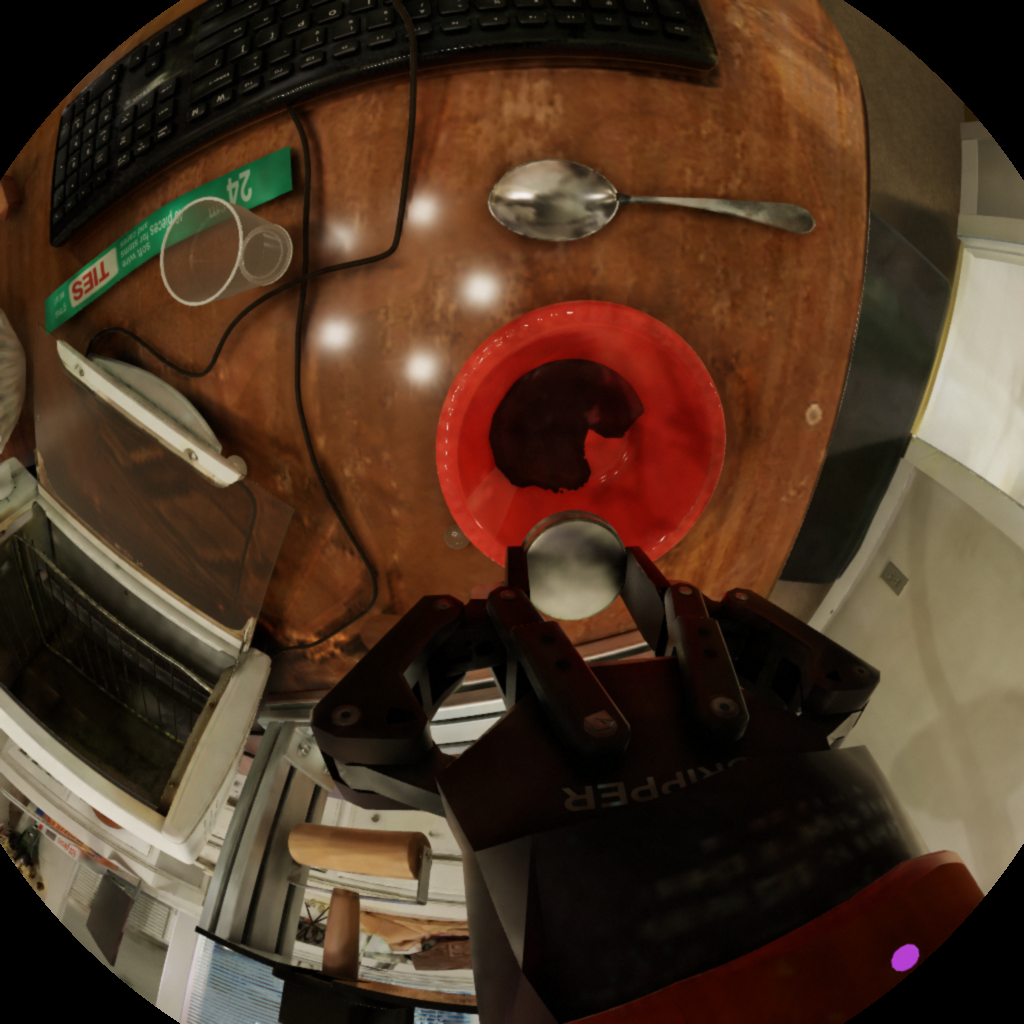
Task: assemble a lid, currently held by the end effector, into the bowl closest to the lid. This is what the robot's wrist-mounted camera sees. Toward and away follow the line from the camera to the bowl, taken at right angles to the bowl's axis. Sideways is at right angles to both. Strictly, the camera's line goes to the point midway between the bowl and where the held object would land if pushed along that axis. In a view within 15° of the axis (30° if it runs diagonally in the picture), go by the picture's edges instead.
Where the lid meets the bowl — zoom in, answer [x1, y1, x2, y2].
[270, 200, 860, 790]
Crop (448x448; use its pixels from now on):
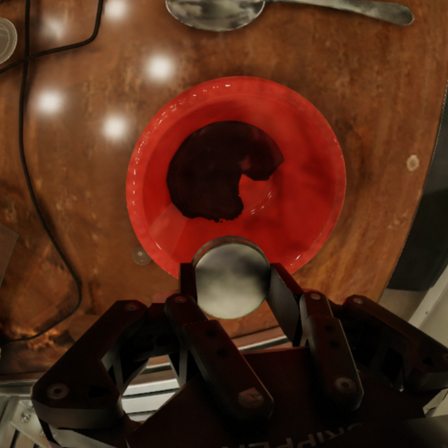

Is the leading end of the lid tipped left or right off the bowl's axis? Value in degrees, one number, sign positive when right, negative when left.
-7

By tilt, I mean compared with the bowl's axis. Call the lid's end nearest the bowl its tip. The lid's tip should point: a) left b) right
b

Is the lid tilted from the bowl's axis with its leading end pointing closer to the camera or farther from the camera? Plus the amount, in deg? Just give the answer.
farther, 16°

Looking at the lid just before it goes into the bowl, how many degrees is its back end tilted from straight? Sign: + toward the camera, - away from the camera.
+16°

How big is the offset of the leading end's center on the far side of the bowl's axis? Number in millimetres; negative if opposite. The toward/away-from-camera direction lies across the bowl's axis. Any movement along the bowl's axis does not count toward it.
22

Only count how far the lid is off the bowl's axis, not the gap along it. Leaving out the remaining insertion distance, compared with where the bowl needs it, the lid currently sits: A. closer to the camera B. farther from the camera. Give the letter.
B

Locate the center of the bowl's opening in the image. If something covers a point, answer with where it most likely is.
(244, 198)

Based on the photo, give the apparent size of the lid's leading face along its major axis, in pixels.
83 px

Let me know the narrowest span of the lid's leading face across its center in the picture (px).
76 px

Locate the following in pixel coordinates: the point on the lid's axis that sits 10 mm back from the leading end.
(232, 281)

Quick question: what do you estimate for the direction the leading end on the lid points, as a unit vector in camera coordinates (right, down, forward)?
[-0.03, -0.21, 0.98]

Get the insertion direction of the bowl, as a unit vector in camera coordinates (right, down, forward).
[-0.01, -0.49, 0.87]

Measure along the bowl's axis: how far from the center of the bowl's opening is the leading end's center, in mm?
41 mm

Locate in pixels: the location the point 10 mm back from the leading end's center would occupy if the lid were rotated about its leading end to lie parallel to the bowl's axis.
(231, 287)

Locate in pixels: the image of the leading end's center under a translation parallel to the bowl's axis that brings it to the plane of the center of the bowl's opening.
(220, 238)

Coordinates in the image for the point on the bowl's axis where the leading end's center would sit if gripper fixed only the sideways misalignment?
(258, 229)
